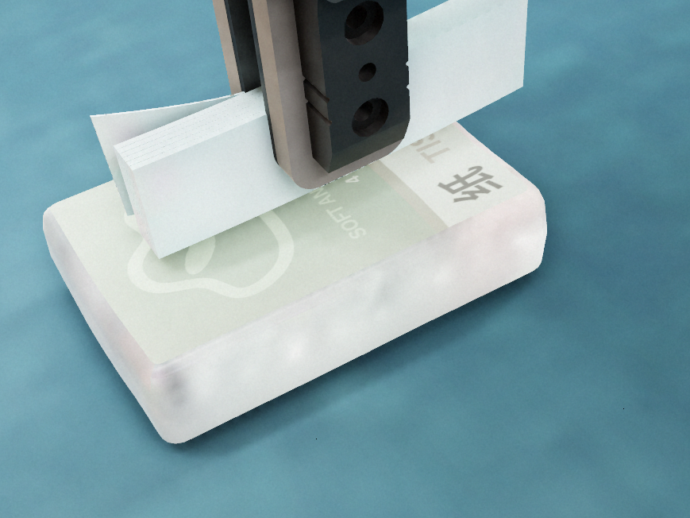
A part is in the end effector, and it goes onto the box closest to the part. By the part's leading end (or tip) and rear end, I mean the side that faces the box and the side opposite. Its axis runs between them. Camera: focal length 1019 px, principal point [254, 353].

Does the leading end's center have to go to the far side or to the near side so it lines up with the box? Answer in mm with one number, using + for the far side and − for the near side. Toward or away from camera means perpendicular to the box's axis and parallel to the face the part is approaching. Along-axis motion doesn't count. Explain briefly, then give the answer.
Leading end at [333, 155], box at [281, 194]
Gap along the axis ≈ 3.4 mm
Pushed straight on, it lands at [335, 170]
Its miss has a component of 15.6 px to the far side
Scale that way ≈ 3.39 px/mm
Offset = 15.6 / 3.39 = 4.6 mm
So: -4.6
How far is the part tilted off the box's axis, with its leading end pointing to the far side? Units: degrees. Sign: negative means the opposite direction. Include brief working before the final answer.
If it were straight, the part would be seen about 54° from end-on
It's seen about 53° from end-on
Its rear end leans 54 - 53 = 1° to the near side, so its leading end points to the far side
So: 1
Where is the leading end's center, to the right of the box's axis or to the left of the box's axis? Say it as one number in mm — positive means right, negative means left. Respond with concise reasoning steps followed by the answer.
Leading end at [333, 155], box at [281, 194]
Gap along the axis ≈ 3.4 mm
Pushed straight on, it lands at [335, 170]
Its miss has a component of 56.9 px right
Scale that way ≈ 5.6 px/mm
Offset = 56.9 / 5.6 = 10.2 mm
So: 10.2
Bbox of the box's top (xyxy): [44, 62, 540, 368]
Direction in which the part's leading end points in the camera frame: [0.15, 0.66, 0.74]
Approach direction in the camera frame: [0.15, 0.68, 0.72]
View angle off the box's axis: 53 degrees
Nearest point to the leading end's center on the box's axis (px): [278, 179]
